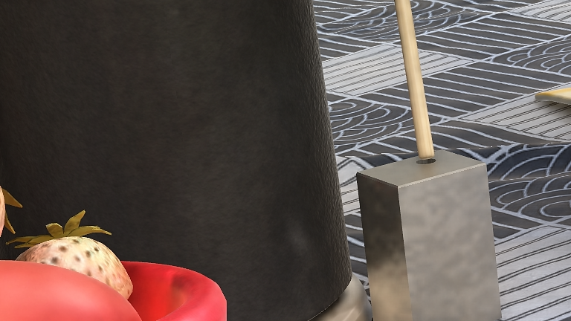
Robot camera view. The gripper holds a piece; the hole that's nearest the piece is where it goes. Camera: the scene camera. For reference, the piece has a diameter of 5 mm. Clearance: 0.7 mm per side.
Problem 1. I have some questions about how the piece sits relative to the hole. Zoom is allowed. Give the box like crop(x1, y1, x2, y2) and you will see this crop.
crop(370, 70, 500, 200)
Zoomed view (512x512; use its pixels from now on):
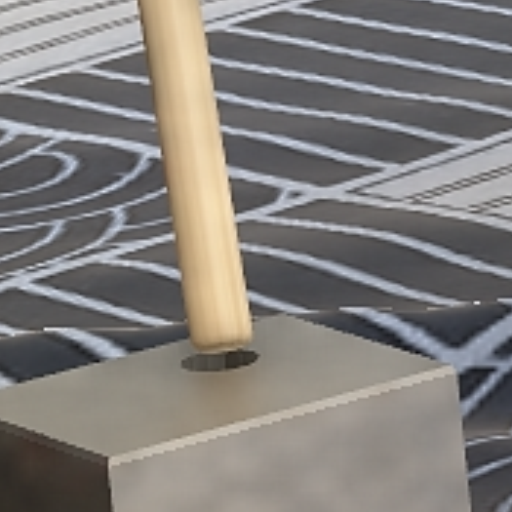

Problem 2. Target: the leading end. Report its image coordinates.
(223, 347)

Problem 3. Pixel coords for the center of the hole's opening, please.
(219, 360)

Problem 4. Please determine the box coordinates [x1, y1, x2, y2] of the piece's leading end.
[193, 340, 253, 355]

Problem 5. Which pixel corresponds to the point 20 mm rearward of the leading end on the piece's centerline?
(184, 102)

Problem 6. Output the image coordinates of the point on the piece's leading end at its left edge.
(192, 352)

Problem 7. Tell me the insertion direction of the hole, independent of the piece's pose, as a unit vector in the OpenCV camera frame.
[0.12, 0.96, 0.25]

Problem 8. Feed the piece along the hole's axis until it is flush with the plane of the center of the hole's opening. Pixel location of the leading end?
(224, 359)

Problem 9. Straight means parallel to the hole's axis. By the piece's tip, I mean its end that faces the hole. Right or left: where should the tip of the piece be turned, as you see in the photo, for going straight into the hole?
left

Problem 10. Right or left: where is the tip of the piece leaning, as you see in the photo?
right

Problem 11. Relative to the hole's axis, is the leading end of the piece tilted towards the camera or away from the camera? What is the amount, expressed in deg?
Towards, 25.5°

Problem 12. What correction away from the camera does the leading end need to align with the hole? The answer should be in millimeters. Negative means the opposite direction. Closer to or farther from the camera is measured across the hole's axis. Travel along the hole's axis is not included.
-0.2
